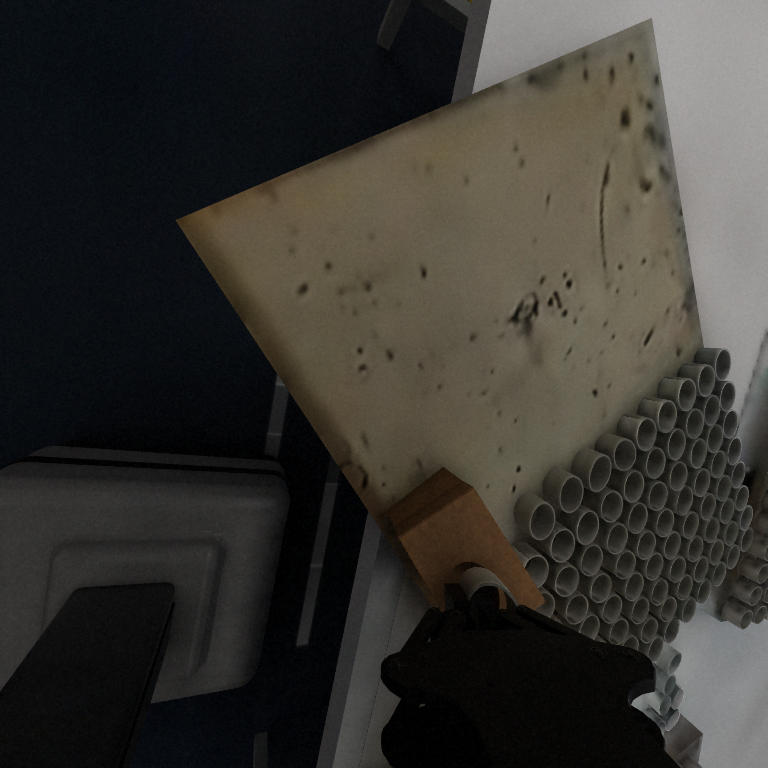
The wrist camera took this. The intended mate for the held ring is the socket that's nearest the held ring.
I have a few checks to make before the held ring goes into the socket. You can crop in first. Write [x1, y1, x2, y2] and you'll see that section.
[410, 510, 540, 640]
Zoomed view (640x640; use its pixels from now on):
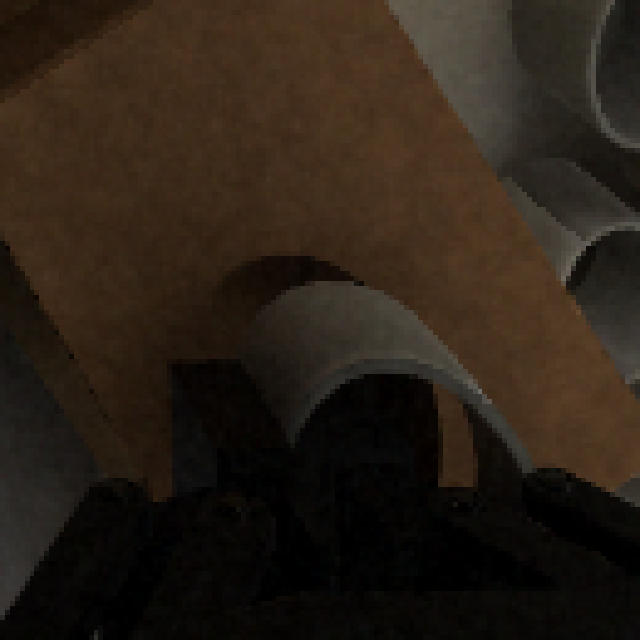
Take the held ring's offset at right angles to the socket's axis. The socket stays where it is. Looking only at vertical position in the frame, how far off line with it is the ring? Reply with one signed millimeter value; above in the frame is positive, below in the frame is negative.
+1.3 mm
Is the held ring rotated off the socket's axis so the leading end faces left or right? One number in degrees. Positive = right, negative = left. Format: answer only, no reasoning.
-1
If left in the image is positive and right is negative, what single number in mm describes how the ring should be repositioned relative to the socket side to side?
+2.3 mm
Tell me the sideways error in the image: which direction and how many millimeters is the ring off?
Right, 2.3 mm
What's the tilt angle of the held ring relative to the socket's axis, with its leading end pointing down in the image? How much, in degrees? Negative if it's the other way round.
-2
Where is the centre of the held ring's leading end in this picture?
(356, 439)
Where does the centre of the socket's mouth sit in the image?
(312, 412)
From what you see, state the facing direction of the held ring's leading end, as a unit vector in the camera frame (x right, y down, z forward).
[-0.03, 0.13, 0.99]
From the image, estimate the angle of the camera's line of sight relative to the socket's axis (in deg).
28°
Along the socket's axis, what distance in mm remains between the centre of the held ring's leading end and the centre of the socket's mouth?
8.9 mm
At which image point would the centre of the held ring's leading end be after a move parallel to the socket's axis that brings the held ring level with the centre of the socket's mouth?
(331, 400)
